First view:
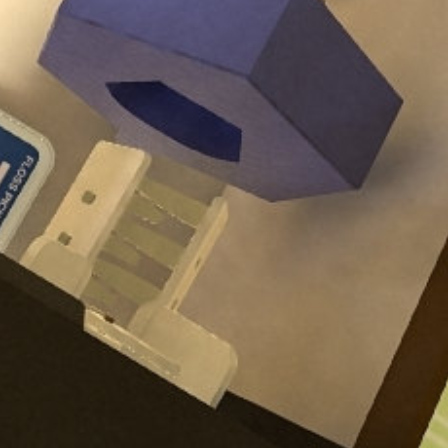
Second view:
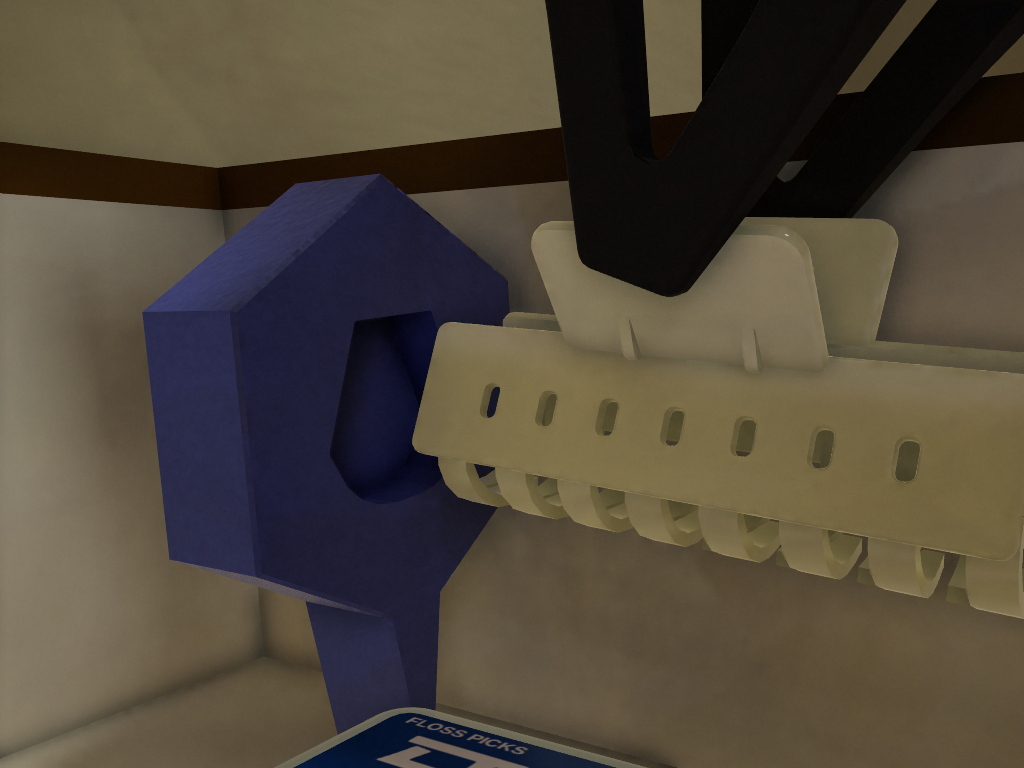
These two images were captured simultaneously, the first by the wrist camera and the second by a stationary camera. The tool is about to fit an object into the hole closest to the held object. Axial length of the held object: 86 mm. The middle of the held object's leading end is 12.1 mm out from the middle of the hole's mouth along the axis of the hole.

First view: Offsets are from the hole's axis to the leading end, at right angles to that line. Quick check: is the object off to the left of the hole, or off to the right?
It's off to the right.

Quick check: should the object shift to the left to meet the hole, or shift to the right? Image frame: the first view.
It should shift to the left.

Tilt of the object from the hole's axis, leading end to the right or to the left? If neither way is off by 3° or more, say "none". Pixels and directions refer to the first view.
none

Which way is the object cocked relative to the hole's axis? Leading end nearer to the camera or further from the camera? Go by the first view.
Nearer

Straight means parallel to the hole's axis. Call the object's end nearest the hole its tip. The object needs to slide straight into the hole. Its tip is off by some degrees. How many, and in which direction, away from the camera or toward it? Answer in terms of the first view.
4.2 degrees, toward the camera.
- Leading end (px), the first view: (169, 176)
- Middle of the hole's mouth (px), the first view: (177, 119)
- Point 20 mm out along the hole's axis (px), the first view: (134, 197)
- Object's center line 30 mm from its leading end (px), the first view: (99, 297)
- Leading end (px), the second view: (473, 404)
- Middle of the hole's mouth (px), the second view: (401, 407)
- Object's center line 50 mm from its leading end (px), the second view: (757, 445)
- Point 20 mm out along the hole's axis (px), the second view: (496, 412)
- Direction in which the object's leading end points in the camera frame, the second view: [-0.82, -0.10, 0.57]
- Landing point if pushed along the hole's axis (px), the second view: (418, 401)
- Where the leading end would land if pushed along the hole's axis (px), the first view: (195, 129)

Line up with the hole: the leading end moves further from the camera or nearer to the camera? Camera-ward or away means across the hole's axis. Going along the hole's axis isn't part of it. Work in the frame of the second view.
Nearer

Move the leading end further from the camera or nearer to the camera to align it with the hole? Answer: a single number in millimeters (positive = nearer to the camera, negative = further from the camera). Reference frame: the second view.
+4

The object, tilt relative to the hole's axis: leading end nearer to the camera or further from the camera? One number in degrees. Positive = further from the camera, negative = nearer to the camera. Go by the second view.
-0.6
